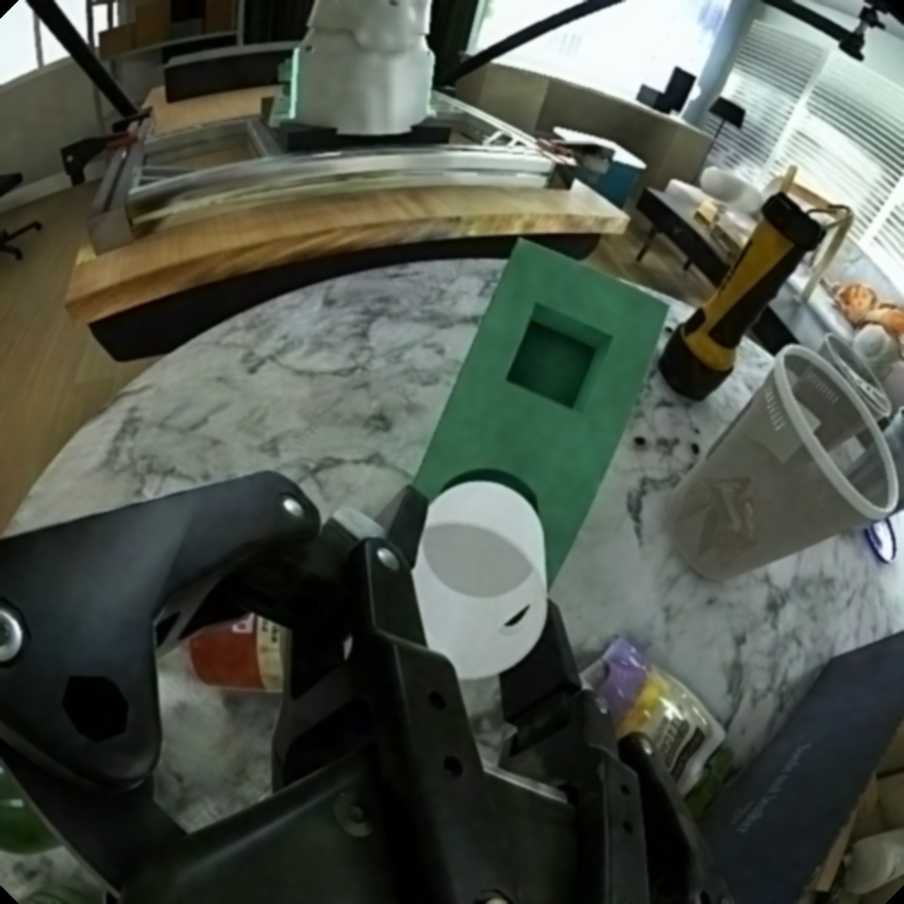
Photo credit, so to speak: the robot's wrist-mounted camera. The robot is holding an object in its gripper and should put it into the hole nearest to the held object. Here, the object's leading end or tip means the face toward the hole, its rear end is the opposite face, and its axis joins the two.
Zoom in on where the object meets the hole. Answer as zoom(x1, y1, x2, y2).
zoom(350, 420, 600, 670)
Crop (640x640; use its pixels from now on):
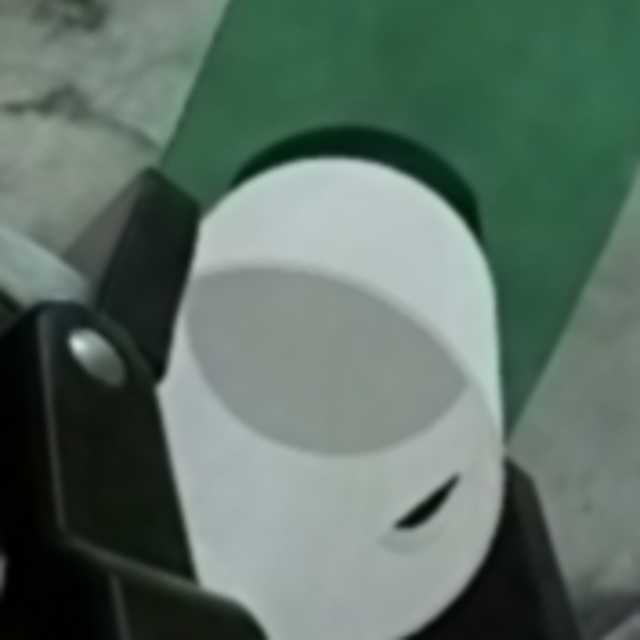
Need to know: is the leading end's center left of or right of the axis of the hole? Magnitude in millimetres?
0.9 mm left
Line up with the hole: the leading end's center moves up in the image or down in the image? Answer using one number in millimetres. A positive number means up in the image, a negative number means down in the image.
+1.8
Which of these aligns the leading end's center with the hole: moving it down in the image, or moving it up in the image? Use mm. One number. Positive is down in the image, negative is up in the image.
-1.8
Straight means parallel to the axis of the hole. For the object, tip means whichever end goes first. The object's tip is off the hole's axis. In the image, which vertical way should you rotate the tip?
Down
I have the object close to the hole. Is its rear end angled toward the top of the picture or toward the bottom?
Bottom
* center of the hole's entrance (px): [343, 281]
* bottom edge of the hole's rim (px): [341, 427]
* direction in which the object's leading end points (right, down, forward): [0.19, -0.14, 0.97]
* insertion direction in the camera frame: [0.11, -0.07, 0.99]
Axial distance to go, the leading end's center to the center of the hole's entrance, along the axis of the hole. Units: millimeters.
Unclear from nearly end-on: roughly 7 to 25 mm. A look from the side would settle it.
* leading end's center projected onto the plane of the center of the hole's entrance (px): [337, 292]
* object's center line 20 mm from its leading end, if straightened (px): [327, 358]
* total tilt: 6.2 degrees
